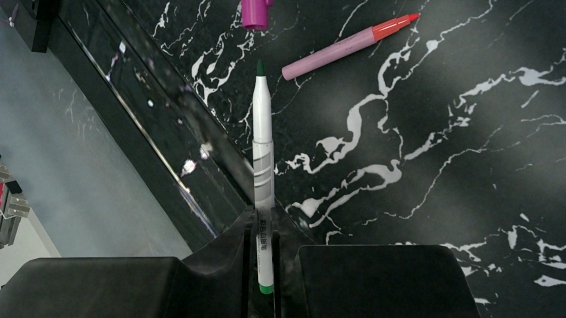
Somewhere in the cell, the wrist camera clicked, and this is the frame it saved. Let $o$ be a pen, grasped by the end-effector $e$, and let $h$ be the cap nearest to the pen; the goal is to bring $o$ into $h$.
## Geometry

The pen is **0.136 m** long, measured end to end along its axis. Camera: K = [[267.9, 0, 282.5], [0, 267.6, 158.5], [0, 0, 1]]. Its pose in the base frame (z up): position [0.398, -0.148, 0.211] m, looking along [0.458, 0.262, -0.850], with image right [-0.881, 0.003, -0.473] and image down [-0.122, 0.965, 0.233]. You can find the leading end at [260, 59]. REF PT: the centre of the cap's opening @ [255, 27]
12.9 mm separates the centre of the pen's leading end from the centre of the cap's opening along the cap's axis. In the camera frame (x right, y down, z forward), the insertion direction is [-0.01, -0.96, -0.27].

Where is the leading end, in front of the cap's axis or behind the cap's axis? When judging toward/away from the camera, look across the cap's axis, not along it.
In front
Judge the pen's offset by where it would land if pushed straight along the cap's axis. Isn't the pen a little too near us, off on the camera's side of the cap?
Yes
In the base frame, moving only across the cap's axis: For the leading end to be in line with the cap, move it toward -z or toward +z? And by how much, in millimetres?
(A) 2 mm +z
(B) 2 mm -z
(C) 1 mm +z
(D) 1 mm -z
B
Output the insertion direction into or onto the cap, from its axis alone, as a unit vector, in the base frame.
[0.00, -1.00, 0.01]
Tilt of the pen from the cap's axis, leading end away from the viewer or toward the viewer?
Toward
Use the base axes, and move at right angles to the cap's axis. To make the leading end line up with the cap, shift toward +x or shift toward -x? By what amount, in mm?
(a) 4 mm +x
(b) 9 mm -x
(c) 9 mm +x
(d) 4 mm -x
a
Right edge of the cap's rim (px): [266, 27]
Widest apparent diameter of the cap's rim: 22 px
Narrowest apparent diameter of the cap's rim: 4 px
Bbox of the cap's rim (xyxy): [244, 24, 266, 29]
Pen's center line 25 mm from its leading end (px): [262, 117]
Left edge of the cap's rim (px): [244, 27]
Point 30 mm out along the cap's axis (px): [258, 100]
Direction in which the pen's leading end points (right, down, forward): [0.00, -0.91, -0.42]
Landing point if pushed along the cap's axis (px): [259, 25]
